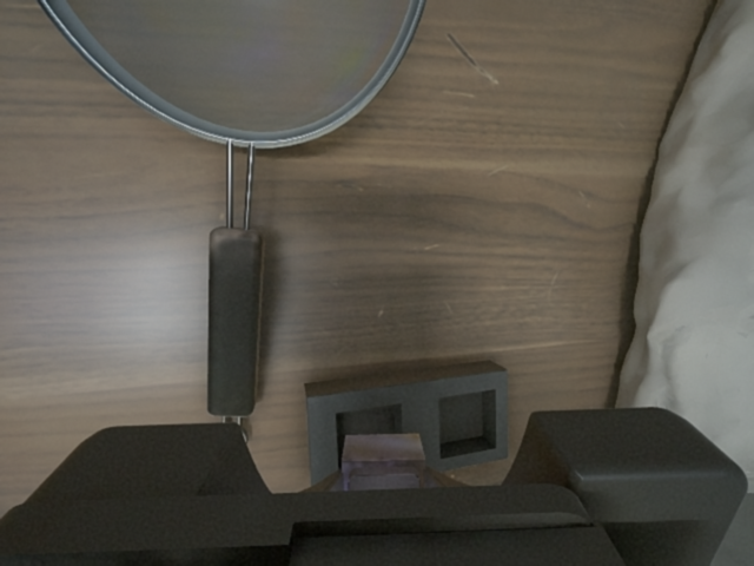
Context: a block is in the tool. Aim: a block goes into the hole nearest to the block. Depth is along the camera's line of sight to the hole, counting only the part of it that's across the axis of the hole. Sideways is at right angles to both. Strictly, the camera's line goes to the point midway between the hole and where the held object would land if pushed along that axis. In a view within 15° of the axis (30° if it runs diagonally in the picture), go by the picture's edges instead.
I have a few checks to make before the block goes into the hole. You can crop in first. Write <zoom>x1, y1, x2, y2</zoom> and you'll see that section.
<zoom>280, 360, 470, 550</zoom>
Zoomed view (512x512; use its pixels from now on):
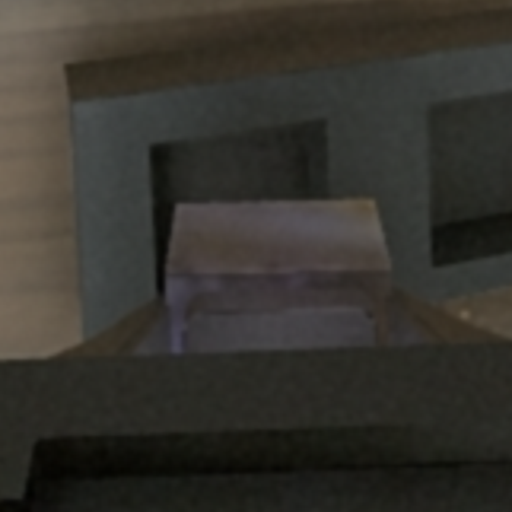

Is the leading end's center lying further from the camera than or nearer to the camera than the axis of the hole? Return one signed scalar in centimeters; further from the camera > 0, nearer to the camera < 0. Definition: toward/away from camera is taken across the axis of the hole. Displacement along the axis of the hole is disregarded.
0.03

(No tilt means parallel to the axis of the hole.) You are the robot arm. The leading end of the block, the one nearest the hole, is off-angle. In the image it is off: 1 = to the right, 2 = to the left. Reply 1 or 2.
1

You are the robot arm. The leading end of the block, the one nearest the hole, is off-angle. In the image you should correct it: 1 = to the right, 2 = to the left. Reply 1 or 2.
2
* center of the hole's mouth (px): (243, 218)
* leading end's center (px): (277, 294)
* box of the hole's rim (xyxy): [148, 118, 332, 321]
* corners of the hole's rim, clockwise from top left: (148, 144), (326, 118), (332, 287), (158, 321)
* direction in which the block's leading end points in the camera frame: [-0.01, -0.10, 1.00]
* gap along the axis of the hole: 2.39 cm
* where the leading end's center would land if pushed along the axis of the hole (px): (243, 220)
